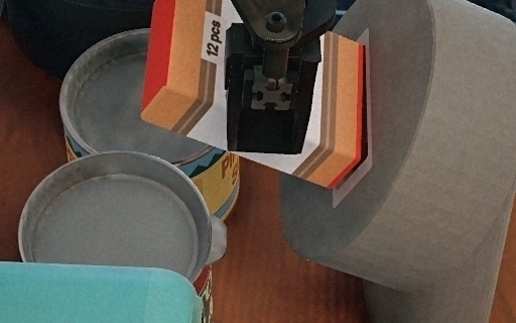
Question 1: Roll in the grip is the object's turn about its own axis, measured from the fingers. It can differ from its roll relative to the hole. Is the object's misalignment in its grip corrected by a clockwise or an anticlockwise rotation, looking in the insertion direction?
Anticlockwise
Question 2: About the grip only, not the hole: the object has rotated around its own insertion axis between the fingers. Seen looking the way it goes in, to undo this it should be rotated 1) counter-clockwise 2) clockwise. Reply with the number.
1
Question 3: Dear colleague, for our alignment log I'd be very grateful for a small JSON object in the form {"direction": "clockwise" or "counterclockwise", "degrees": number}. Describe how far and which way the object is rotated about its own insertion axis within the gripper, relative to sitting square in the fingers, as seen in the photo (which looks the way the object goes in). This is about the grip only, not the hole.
{"direction": "clockwise", "degrees": 9}
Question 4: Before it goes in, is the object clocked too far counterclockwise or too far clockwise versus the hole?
clockwise
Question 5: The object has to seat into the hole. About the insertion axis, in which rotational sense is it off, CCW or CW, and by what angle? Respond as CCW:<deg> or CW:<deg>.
CW:4
